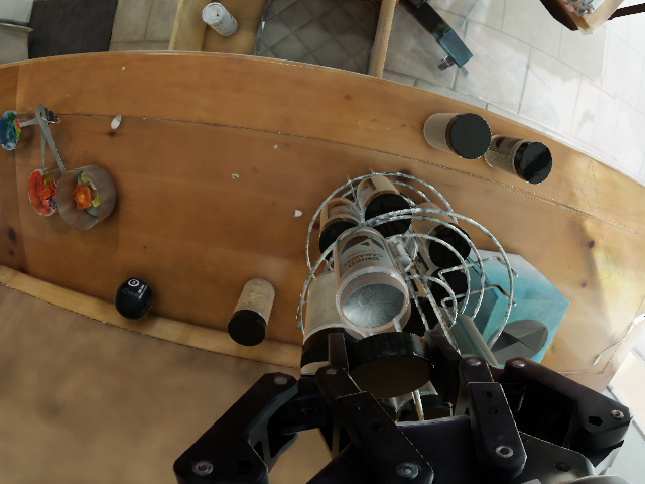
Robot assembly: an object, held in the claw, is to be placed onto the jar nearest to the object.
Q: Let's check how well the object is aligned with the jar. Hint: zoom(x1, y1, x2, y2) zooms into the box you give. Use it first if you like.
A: zoom(260, 230, 470, 440)
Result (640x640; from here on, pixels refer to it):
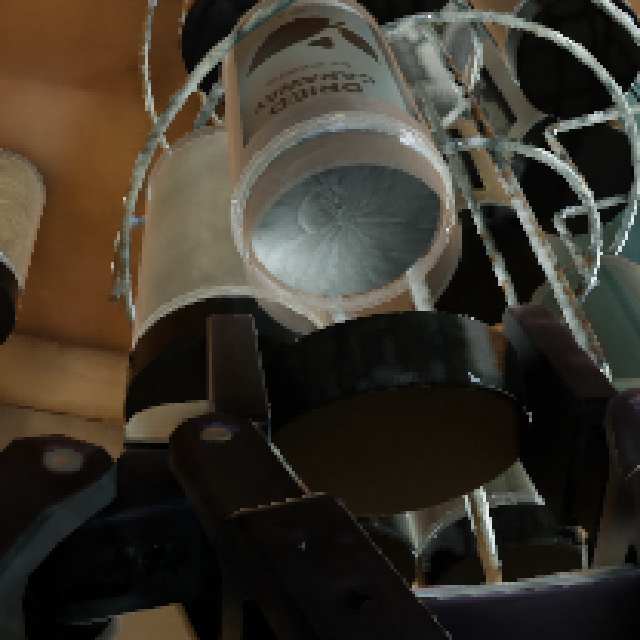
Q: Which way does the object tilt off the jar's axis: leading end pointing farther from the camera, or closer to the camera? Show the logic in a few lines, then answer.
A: If it were straight, the object would be seen about 43° from end-on
It's seen about 59° from end-on
Its tail end leans 59 - 43 = 16° farther from the camera, so its leading end points closer to the camera
=> Closer
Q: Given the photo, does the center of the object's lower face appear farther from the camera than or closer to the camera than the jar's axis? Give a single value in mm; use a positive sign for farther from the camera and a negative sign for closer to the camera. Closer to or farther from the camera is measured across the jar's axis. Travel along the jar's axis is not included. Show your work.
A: Leading end at (384, 391), jar at (354, 255)
Gap along the axis ≈ 29.1 mm
Pushed straight on, it lands at (360, 286)
Its miss has a component of 31.7 px farther from the camera
Scale that way ≈ 4.4 px/mm
Offset = 31.7 / 4.4 = 7.2 mm
=> +7.2
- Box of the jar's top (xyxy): [243, 158, 462, 341]
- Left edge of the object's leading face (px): (250, 413)
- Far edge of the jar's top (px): (373, 338)
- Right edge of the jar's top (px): (462, 228)
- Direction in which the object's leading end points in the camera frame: [-0.01, -0.61, 0.79]
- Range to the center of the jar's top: 18.5 cm
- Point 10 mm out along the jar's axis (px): (362, 288)
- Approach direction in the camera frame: [0.01, -0.37, 0.93]
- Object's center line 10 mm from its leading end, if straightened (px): (393, 433)
